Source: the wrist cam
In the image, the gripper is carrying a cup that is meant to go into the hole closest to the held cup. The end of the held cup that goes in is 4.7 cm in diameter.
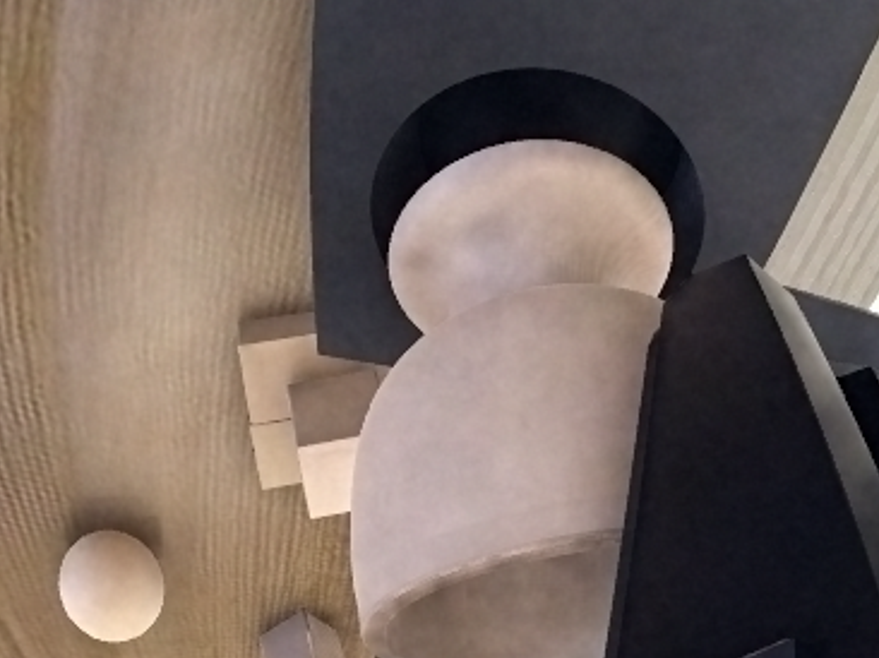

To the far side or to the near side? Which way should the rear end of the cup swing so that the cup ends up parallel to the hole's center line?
near side
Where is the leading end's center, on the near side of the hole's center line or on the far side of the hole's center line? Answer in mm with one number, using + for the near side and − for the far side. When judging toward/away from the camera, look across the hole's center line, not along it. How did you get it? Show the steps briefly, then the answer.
Leading end at [531, 256], hole at [535, 227]
Gap along the axis ≈ 4.5 mm
Pushed straight in, it lands at [534, 240]
Its miss has a component of 12.8 px to the far side
Scale that way ≈ 5.31 px/mm
Offset = 12.8 / 5.31 = 2.4 mm
Answer: -2.4
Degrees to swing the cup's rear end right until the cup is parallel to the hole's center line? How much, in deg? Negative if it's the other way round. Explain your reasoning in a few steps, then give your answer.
Leading end at [531, 256]
50 mm back along its center line: [581, 565]
If it were straight, that would be at [492, 543]
The difference has a component of 93.8 px right
At about 9.59 px/mm, that's 93.8 / 9.59 = 9.8 mm
Its rear end leans asin(9.8 / 50) = 11° that way, so its leading end points left
Answer: -11
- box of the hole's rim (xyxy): [370, 68, 703, 351]
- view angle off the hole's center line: 32 degrees
